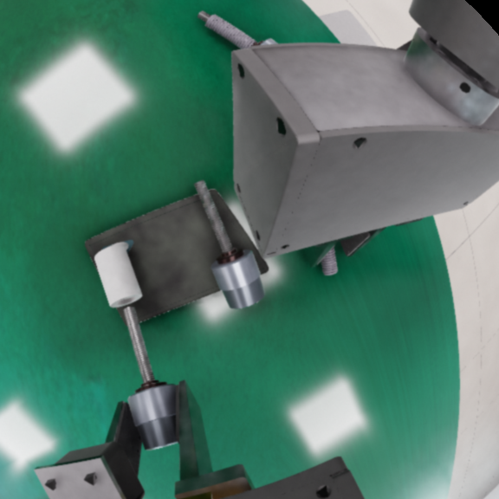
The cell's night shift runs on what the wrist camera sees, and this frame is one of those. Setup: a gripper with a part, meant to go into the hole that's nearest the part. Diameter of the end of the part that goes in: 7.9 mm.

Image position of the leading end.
[129, 309]
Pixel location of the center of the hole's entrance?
[126, 301]
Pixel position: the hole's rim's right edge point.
[135, 297]
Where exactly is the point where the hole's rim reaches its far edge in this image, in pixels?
[127, 303]
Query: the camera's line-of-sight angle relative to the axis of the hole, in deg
77
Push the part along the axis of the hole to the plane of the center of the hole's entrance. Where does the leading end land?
[126, 301]
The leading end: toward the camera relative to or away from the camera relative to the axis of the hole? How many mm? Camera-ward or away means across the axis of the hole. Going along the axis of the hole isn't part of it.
Hard to tell from this view: probably between 11.0 mm toward and 3.0 mm away. A closer look or another angle would help.
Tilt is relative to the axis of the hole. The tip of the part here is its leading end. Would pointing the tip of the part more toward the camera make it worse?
No
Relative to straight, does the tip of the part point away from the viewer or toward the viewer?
away
